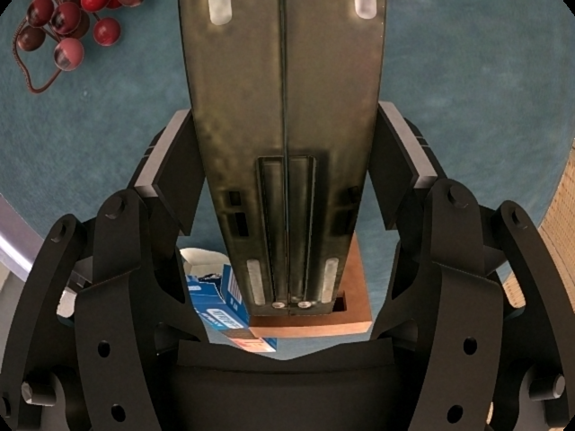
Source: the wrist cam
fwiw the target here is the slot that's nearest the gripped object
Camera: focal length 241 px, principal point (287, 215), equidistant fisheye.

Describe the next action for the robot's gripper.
Tilt the gripped object's back end 5° left and 3° to the near side, pivoting on its leading end. Move the gripped object 11 mm right and 2 mm to the far side. Then slide it straight in.
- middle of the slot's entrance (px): (305, 302)
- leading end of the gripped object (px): (289, 306)
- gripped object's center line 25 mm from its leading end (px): (288, 287)
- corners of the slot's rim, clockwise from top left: (265, 293), (344, 289), (347, 310), (264, 314)
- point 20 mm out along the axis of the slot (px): (304, 290)
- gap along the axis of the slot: 3 mm
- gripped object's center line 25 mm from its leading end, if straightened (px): (285, 289)
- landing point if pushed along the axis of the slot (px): (289, 308)
